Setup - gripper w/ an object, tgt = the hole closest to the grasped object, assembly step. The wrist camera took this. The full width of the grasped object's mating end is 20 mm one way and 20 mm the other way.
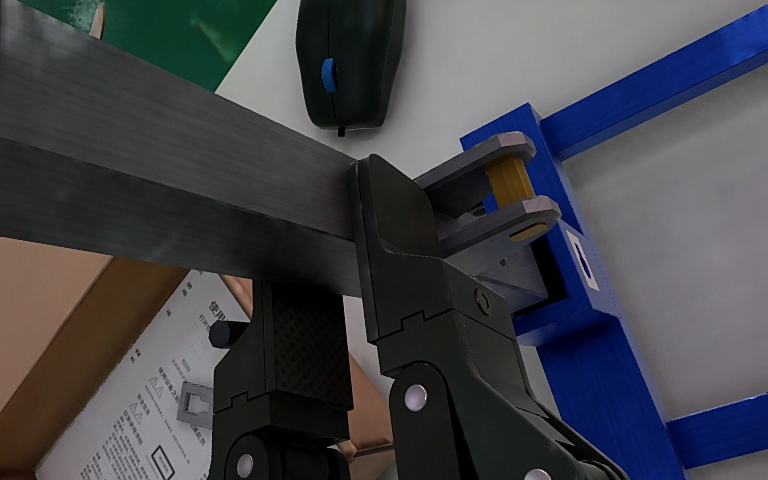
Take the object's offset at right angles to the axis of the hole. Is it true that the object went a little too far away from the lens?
Yes
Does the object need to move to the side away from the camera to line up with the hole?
No
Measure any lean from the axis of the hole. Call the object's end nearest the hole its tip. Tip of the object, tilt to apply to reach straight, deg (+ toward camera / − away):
-4°
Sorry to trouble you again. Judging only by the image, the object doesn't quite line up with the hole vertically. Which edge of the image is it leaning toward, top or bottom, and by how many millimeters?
Bottom, 2.1 mm
